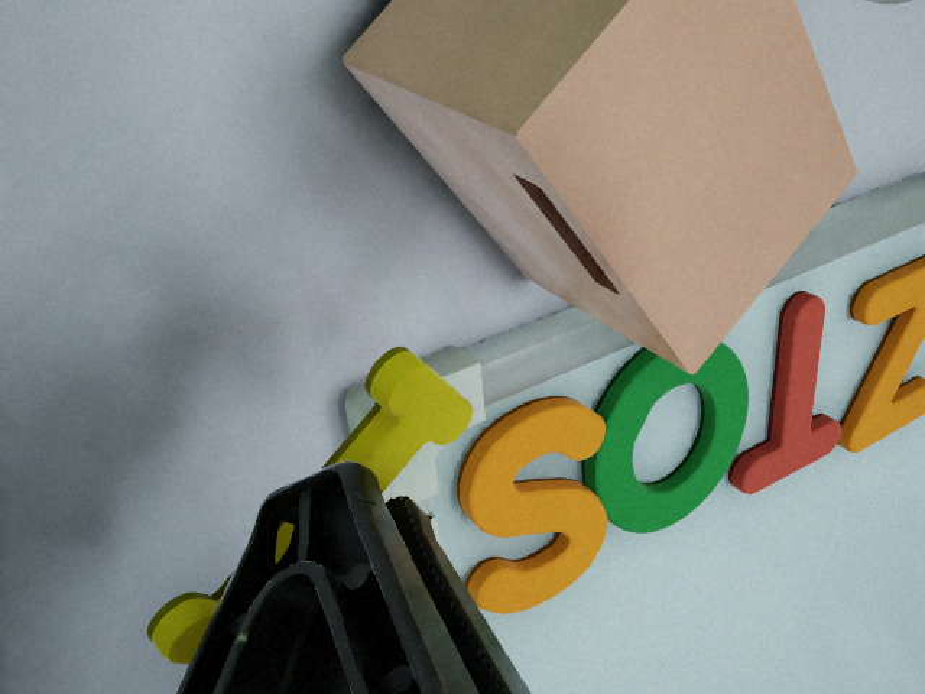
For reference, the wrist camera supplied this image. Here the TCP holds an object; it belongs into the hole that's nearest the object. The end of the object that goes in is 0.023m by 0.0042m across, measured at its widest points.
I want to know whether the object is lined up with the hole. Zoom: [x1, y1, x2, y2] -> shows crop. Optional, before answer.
[260, 50, 690, 480]
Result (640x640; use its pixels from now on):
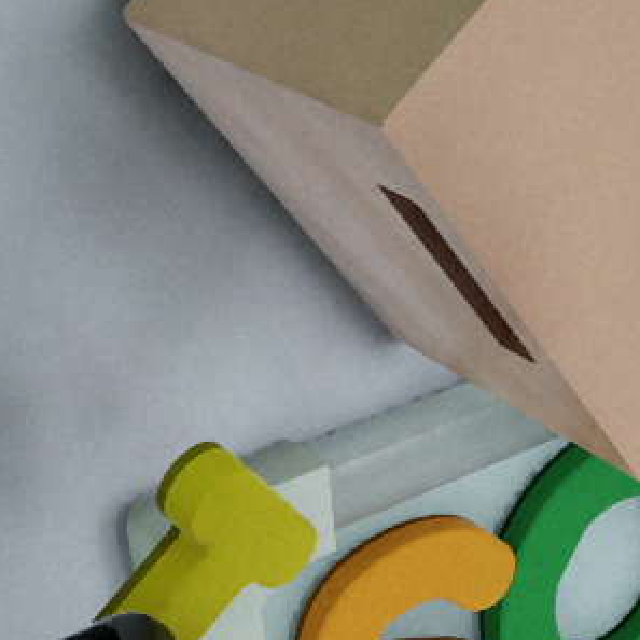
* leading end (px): x=273, y=487
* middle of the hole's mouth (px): x=462, y=279
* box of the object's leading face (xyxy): [210, 429, 328, 538]
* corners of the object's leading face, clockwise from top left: x=210, y=429, x=247, y=459, x=328, y=538, x=295, y=511
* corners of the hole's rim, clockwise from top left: x=375, y=182, x=416, y=202, x=540, y=367, x=500, y=345
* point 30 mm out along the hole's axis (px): x=233, y=553
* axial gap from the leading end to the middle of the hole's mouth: 23.7 mm
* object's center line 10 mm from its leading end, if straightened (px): x=196, y=580
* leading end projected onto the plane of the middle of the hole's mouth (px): x=453, y=273
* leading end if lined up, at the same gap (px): x=282, y=494
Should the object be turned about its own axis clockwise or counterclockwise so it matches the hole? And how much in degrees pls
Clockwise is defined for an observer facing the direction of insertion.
counterclockwise, 18°
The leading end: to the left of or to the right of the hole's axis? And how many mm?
left, 0.9 mm
